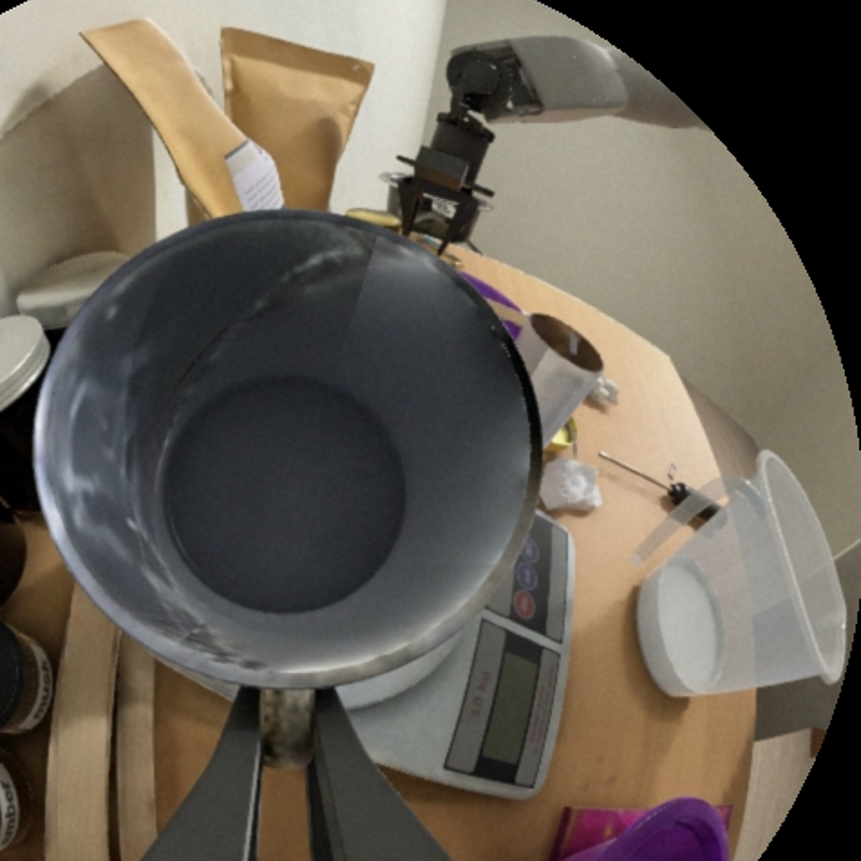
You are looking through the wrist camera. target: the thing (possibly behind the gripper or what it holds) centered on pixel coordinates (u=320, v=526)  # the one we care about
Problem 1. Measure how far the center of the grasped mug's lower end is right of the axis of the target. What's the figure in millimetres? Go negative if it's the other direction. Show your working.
Leading end at [284, 490], target at [320, 526]
Gap along the axis ≈ 27.3 mm
Pushed straight on, it lands at [281, 524]
Its miss has a component of 38.3 px left
Scale that way ≈ 2.29 px/mm
Offset = 38.3 / 2.29 = 16.7 mm
Answer: -16.7
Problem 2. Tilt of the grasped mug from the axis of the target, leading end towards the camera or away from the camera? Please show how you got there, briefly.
If it were straight, the grasped mug would be seen about 33° from end-on
It's seen about 11° from end-on
Its tail end leans 33 - 11 = 22° towards the camera, so its leading end points away from the camera
Answer: away
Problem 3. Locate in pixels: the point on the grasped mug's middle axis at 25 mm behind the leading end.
[285, 475]
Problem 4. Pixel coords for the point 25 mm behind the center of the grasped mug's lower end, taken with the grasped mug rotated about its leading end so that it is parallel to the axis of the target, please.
[287, 448]
